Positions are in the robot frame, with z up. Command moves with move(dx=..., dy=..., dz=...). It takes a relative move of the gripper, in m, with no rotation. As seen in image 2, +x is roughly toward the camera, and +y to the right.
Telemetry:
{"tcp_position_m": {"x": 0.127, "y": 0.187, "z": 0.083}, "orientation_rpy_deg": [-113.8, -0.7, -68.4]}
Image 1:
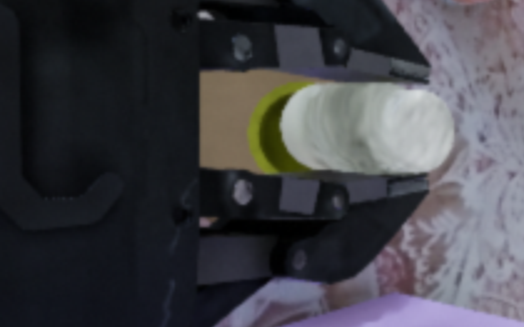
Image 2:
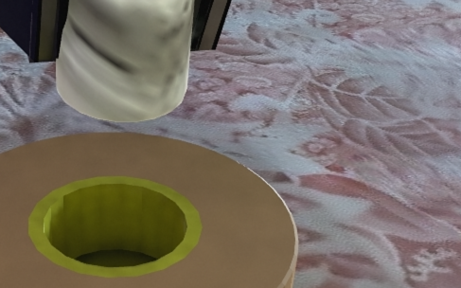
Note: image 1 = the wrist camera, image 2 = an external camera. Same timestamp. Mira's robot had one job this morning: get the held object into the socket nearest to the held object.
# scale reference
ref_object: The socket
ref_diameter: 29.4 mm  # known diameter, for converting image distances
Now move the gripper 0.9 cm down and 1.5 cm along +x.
move(dx=0.015, dy=0.000, dz=-0.009)
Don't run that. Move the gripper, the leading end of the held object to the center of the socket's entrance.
move(dx=0.010, dy=0.000, dz=-0.025)
